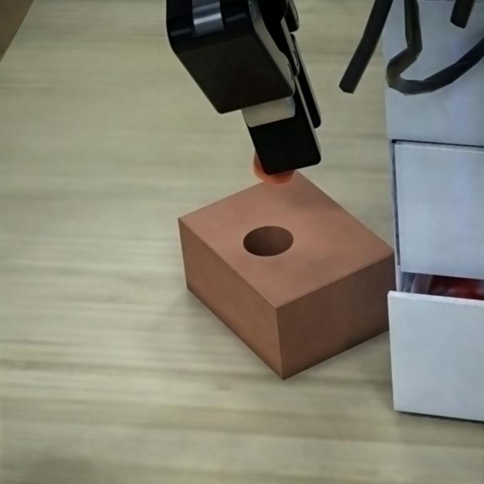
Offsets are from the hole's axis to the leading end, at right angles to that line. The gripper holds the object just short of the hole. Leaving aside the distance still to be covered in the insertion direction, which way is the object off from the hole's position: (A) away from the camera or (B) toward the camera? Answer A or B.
A
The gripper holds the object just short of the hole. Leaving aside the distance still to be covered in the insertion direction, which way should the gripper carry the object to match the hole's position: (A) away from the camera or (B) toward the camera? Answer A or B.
B
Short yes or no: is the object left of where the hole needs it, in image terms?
No
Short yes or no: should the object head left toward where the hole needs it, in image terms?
Yes
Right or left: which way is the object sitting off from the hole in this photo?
right
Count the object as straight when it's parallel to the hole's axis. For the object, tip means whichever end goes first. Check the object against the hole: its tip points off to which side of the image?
Left
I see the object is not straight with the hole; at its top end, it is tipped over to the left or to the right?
It is tipped to the right.
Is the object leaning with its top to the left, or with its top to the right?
Top to the right
